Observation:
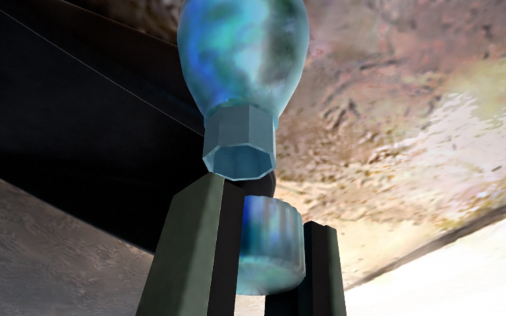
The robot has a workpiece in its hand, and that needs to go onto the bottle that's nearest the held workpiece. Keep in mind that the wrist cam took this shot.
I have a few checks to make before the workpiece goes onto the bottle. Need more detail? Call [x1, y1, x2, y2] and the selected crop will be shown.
[130, 66, 380, 316]
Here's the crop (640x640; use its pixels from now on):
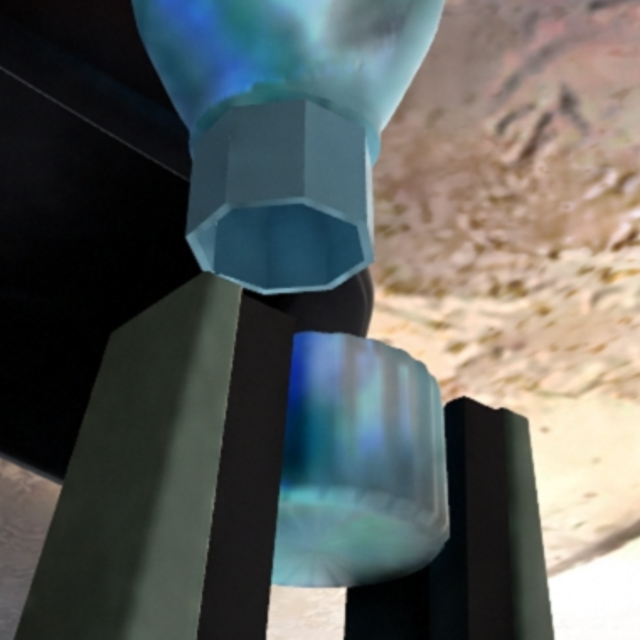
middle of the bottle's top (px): (281, 249)
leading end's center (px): (316, 395)
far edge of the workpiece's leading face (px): (313, 449)
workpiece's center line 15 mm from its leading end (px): (314, 509)
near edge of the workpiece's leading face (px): (320, 329)
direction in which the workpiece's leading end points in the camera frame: [0.02, -0.79, 0.61]
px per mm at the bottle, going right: 7.2
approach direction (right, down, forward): [0.01, -0.85, 0.53]
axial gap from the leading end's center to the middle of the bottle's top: 21.0 mm
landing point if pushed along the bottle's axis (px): (317, 255)
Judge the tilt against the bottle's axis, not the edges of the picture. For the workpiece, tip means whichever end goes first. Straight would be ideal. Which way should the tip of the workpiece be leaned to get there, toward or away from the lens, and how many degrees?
Toward the lens, 6°
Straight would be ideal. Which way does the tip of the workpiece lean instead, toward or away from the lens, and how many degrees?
Away from the lens, 6°
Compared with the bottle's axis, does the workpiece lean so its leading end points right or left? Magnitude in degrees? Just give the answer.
right, 1°
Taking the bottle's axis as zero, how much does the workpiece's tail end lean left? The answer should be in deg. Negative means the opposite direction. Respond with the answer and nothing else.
+1
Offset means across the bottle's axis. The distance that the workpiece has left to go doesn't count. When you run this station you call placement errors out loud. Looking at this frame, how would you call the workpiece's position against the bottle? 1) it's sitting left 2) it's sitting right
2
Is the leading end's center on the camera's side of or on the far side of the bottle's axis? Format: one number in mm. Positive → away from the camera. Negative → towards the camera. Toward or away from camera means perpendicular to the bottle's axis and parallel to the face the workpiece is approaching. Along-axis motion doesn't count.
+1.4
